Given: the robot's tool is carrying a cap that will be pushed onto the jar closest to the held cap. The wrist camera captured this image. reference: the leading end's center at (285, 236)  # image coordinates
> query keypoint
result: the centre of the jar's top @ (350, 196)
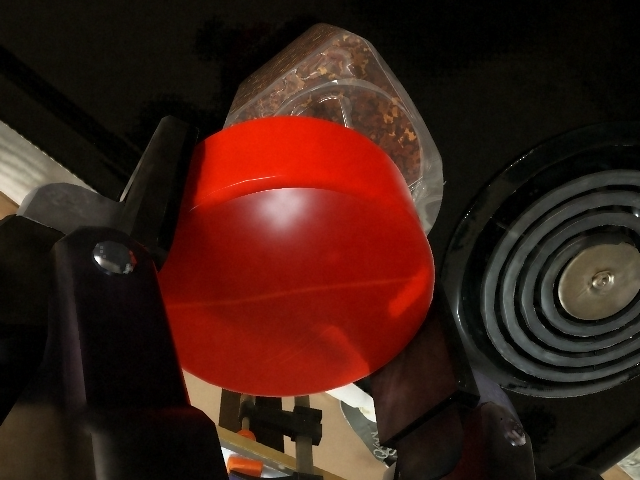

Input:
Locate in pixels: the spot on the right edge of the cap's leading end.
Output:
(412, 204)
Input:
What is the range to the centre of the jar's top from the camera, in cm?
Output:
14.2 cm
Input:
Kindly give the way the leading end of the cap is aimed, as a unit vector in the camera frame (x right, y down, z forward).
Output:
[-0.10, -0.60, 0.80]
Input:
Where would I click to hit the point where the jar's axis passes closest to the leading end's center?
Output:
(367, 233)
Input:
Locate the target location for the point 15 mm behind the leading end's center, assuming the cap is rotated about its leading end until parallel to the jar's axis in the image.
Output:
(289, 267)
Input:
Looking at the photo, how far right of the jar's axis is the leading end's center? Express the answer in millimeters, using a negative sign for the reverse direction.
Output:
-17.3
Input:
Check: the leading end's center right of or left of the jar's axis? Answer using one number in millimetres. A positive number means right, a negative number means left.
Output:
-17.3
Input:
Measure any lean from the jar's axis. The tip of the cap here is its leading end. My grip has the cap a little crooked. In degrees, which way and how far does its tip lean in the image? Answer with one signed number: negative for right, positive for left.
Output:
-3°
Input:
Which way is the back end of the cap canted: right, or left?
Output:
It's canted left.
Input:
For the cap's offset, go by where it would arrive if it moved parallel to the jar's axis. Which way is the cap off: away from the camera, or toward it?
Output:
toward
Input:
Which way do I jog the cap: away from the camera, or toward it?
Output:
away
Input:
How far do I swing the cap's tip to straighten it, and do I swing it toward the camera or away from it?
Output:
12°, away from the camera
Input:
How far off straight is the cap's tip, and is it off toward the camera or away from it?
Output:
12°, toward the camera
